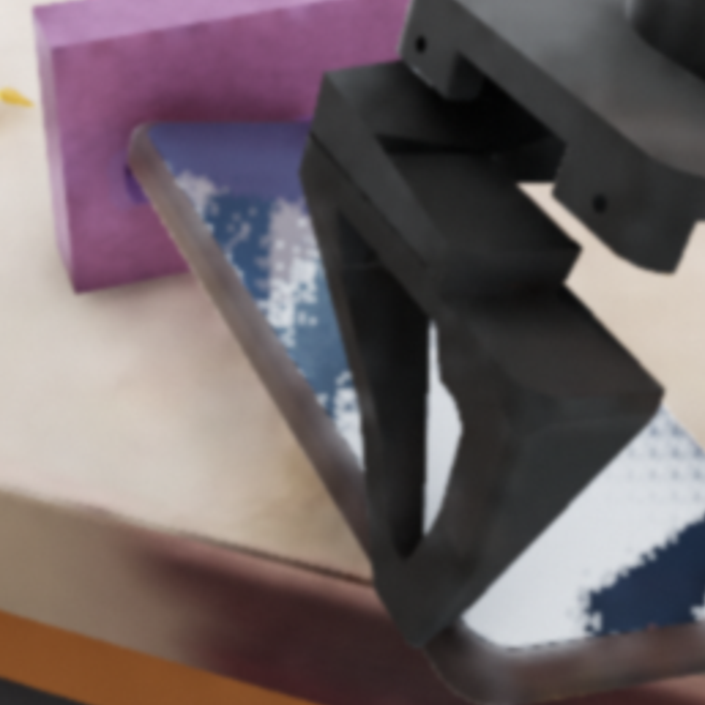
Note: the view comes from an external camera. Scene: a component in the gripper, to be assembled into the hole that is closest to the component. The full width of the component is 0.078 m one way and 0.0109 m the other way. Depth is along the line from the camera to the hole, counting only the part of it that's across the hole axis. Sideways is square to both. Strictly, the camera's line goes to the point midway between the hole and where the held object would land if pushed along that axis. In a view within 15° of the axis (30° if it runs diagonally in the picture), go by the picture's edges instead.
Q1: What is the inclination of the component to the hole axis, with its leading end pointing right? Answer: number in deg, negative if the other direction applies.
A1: -3
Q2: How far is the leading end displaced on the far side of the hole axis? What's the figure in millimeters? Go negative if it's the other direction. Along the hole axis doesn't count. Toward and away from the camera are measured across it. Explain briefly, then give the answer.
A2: Leading end at [263, 134], hole at [281, 149]
Gap along the axis ≈ 4.8 mm
Pushed straight in, it lands at [257, 125]
Its miss has a component of 33.5 px towards the camera
Scale that way ≈ 3.14 px/mm
Offset = 33.5 / 3.14 = 10.7 mm
Final answer: -10.7
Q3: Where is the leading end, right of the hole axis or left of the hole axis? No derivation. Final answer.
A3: left
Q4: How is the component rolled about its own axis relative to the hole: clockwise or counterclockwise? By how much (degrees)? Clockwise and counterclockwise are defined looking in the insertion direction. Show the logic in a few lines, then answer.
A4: Across its leading end, its midline runs from [135, 134] to [384, 134]
Matched to the hole, that would run from [132, 164] to [389, 105]
So it's rolled about 14° clockwise
Final answer: clockwise, 14°
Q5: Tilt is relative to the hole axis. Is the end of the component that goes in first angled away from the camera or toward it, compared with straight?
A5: toward
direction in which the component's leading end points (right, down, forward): [-0.32, -0.55, 0.77]
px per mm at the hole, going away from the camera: 3.1
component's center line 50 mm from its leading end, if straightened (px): [336, 244]
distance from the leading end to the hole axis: 10.8 mm
